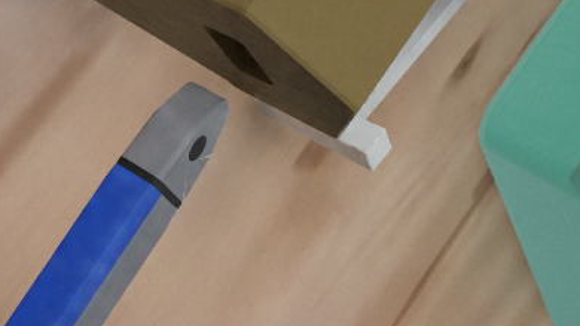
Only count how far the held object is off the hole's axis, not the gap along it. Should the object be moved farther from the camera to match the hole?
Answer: No
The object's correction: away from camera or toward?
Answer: Toward the camera.
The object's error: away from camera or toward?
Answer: Away from the camera.
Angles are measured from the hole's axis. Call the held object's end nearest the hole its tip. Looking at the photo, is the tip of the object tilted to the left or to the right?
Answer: To the left.
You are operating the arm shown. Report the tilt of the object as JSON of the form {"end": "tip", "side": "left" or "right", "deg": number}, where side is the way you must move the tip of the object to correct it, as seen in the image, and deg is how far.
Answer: {"end": "tip", "side": "right", "deg": 2}
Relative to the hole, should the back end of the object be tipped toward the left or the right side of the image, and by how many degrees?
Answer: Toward the left side, 2 degrees
